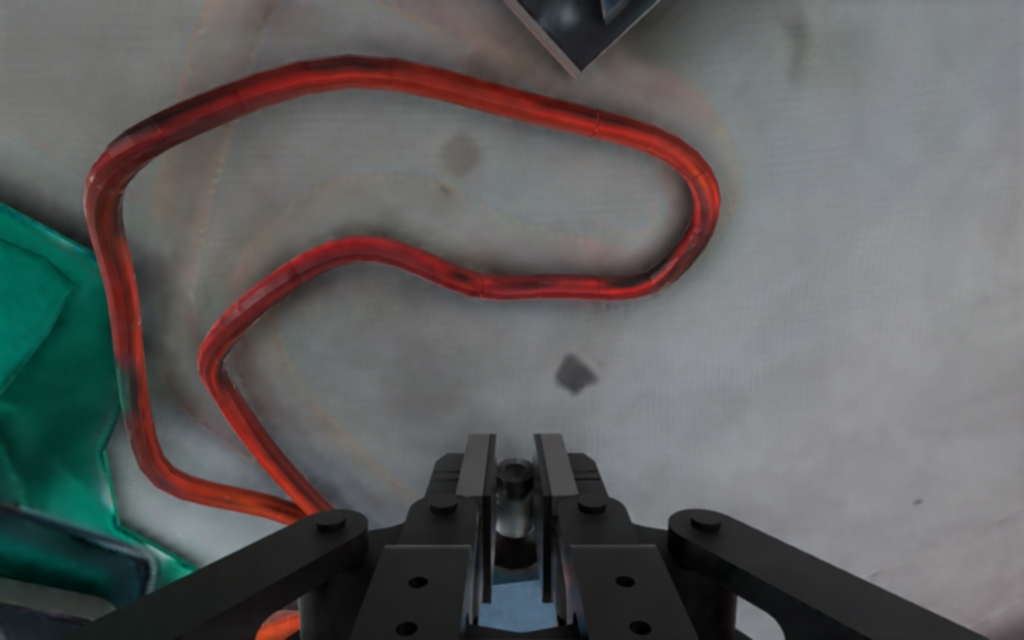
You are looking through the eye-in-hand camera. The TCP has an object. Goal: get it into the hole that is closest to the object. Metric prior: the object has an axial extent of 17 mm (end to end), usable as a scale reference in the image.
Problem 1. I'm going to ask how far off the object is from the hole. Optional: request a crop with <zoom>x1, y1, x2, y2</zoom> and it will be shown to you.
<zoom>420, 400, 580, 560</zoom>
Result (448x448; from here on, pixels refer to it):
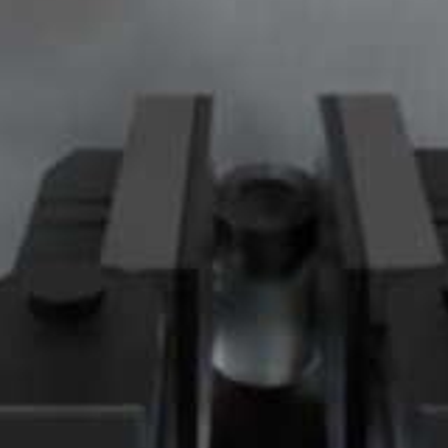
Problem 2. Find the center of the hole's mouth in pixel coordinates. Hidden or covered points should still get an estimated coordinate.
(263, 416)
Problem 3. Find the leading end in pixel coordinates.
(265, 359)
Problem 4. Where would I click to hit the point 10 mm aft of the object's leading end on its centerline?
(265, 265)
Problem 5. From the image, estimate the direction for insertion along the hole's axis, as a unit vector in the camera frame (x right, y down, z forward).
[0.00, 0.94, 0.34]
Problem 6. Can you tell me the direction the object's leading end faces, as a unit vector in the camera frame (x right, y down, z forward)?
[0.00, 0.94, 0.35]
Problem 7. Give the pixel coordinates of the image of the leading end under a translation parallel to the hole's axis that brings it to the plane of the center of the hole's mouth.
(265, 374)
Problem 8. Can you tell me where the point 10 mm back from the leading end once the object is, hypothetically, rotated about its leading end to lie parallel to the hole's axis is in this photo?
(265, 264)
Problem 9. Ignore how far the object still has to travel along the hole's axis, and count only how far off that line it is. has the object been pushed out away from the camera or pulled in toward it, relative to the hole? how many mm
pushed out away from the camera, 5.5 mm
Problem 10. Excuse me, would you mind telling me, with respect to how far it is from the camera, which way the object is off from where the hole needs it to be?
Too far from the camera
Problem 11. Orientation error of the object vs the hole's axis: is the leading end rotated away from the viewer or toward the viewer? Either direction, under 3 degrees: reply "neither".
neither
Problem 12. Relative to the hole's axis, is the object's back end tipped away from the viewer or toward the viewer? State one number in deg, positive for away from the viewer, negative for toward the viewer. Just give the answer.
-0.5
